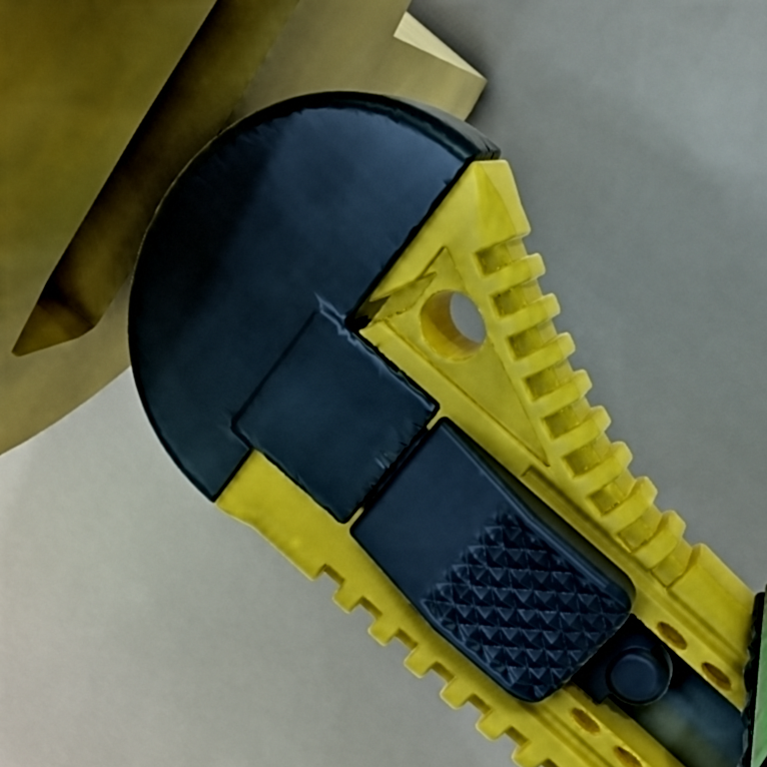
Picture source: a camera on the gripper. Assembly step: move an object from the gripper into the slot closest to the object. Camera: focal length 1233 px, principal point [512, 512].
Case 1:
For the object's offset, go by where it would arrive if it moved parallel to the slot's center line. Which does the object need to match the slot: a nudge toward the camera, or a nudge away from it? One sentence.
It needs a nudge toward the camera.

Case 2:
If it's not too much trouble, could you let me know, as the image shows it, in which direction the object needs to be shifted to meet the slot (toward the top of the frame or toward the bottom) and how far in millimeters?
Toward the top of the frame, 2 mm

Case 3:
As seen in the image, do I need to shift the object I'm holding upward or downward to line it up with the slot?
upward
